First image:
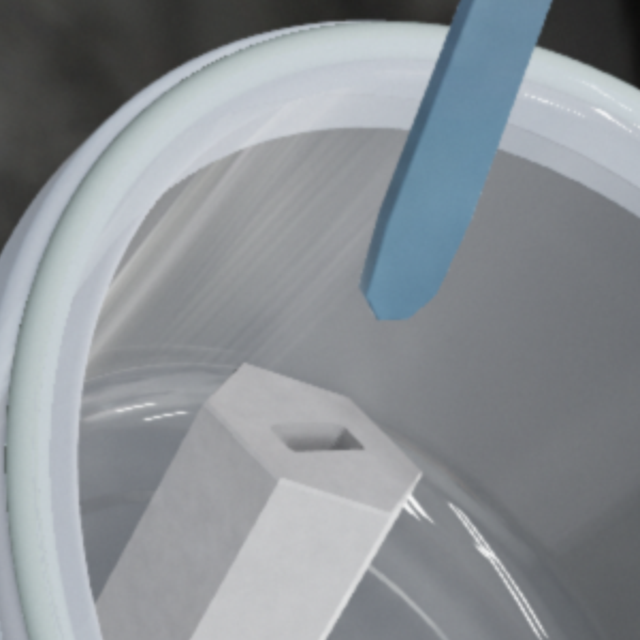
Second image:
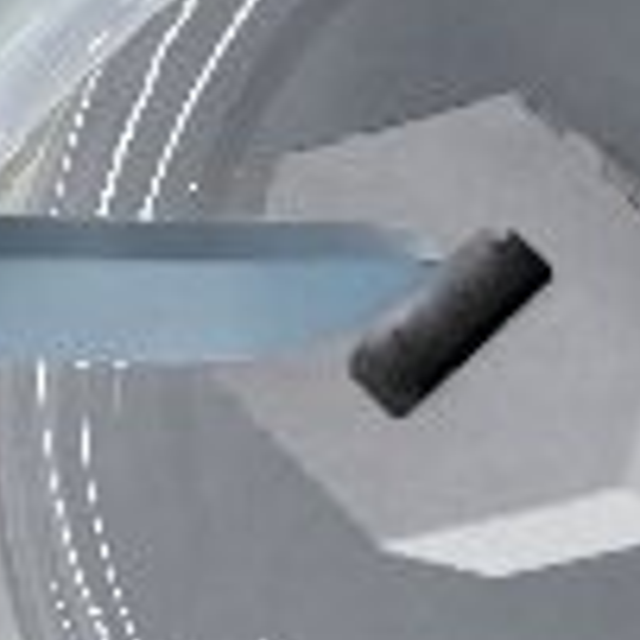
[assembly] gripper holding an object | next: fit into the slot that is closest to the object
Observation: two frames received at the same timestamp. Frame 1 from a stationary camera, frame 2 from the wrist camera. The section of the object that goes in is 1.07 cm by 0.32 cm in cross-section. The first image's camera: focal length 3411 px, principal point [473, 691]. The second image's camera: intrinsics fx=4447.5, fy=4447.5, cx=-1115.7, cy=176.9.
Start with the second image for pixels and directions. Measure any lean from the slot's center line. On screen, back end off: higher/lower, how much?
Lower, 5°
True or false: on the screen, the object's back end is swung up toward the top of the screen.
False
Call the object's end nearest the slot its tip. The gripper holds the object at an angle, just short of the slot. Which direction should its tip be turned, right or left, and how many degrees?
Left, 10 degrees
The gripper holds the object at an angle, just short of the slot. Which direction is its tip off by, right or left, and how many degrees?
Right, 10 degrees
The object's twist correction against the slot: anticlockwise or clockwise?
The twist correction is anticlockwise.
